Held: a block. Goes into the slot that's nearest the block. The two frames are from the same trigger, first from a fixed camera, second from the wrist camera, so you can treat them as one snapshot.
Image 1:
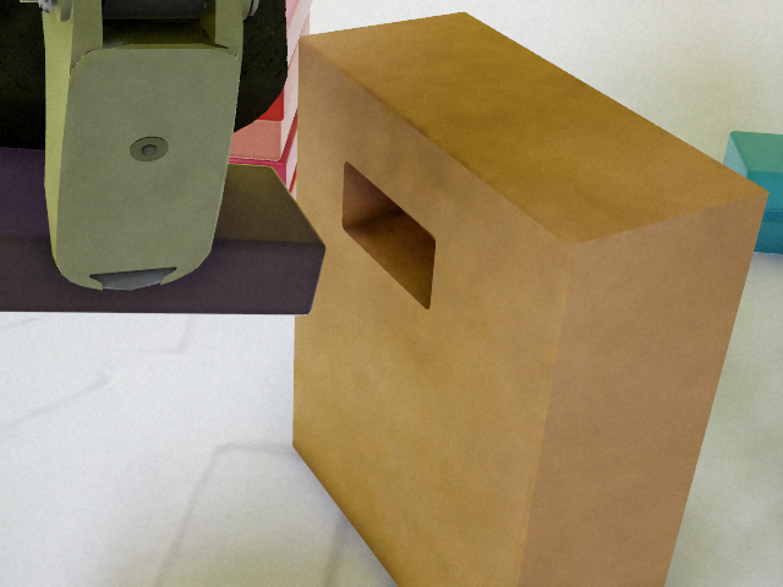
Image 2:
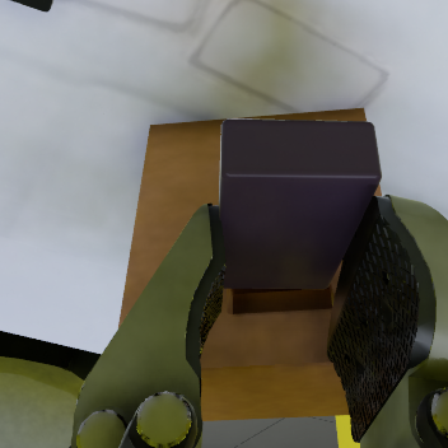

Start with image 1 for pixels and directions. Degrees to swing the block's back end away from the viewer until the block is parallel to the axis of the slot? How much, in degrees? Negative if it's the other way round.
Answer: -1
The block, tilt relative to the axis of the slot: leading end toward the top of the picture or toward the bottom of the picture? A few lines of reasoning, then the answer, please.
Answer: Leading end at x=293, y=237
30 mm back along its center line: x=106, y=229
If it were straight, that would be at x=113, y=280
The difference has a component of 50.8 px toward the top of the picture
At about 6.65 px/mm, that's 50.8 / 6.65 = 7.6 mm
Its back end leans asin(7.6 / 30) = 15° that way, so its leading end points toward the bottom of the picture
Final answer: down
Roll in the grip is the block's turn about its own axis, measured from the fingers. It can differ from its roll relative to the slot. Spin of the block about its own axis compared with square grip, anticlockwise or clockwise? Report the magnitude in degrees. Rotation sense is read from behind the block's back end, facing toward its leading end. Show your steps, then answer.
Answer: Across its leading end, its midline runs from x=285, y=272 to x=300, y=202
Square in the fingers, that would run from x=285, y=271 to x=301, y=203
So it's rolled about 2° anticlockwise
Final answer: 2 degrees anticlockwise
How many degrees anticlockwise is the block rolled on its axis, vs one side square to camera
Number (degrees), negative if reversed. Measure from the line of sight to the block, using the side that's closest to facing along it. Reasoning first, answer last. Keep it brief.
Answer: Across its leading end, its midline runs from x=285, y=272 to x=300, y=202
Square to the camera, that would run from x=291, y=277 to x=294, y=198
So it's rolled about 27° clockwise
Final answer: -27
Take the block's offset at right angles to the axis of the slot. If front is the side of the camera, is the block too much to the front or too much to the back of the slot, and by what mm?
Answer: Too much to the front, 2.8 mm.
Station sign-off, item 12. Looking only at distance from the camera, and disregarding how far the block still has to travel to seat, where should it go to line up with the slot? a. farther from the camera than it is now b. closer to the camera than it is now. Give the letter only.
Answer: a
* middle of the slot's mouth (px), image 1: x=385, y=233
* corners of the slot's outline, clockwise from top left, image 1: x=344, y=158, x=436, y=238, x=429, y=312, x=341, y=228
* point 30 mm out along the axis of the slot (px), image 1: x=223, y=272
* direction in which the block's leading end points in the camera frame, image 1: [0.90, 0.02, 0.43]
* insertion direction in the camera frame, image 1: [0.86, -0.23, 0.45]
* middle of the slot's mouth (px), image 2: x=279, y=289
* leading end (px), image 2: x=272, y=266
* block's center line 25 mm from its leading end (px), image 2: x=281, y=226
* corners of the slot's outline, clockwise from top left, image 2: x=227, y=271, x=329, y=265, x=334, y=308, x=226, y=314
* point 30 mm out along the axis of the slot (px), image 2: x=271, y=227
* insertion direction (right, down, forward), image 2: [0.11, 0.70, 0.71]
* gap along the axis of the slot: 18.0 mm
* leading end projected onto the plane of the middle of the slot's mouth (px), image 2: x=276, y=301
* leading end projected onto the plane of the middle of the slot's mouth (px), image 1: x=389, y=215
